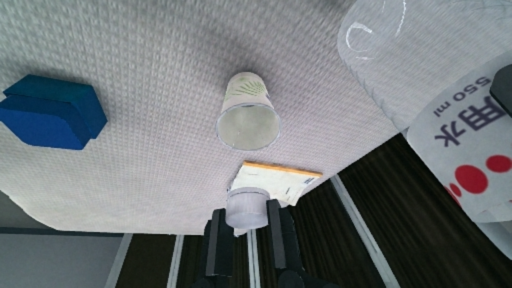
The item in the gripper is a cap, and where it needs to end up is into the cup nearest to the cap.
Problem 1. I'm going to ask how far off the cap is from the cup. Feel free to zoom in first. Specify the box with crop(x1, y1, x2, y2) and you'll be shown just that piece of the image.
crop(100, 38, 350, 288)
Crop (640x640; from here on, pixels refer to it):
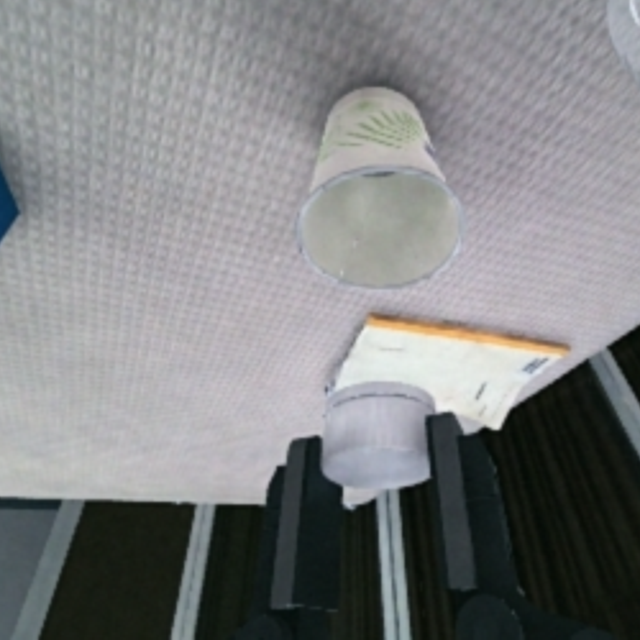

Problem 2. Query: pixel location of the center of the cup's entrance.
[384, 238]

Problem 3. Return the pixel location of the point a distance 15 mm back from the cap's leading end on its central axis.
[380, 460]

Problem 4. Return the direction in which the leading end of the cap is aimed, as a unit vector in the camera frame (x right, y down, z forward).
[-0.04, -0.74, 0.67]

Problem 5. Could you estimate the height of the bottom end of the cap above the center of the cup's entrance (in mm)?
80 mm

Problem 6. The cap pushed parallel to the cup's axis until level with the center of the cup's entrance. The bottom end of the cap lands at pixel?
[370, 217]

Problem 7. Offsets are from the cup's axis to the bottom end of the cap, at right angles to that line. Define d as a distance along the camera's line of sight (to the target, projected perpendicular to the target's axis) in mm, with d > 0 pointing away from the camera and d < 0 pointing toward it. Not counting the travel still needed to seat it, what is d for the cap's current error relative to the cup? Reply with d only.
-13

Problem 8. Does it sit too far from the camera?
No.

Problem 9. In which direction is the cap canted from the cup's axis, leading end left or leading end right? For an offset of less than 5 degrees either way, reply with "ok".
ok

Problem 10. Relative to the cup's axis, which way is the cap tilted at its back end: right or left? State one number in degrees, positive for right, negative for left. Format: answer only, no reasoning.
-2

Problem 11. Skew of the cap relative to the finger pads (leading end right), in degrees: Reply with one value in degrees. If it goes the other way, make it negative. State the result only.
0
